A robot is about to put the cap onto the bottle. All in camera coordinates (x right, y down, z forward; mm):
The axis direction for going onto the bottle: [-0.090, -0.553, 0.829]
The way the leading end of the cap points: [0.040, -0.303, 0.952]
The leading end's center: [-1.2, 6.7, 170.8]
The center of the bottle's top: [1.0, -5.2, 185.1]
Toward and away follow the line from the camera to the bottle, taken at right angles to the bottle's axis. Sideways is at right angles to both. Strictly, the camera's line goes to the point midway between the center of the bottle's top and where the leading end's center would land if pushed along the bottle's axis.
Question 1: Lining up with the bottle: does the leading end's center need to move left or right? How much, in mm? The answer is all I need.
4 mm right
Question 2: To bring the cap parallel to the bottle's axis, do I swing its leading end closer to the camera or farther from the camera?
closer
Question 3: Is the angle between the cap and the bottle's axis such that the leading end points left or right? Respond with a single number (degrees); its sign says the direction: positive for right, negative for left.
5
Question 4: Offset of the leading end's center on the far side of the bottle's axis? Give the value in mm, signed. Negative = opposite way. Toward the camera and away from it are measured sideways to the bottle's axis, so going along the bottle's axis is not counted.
1
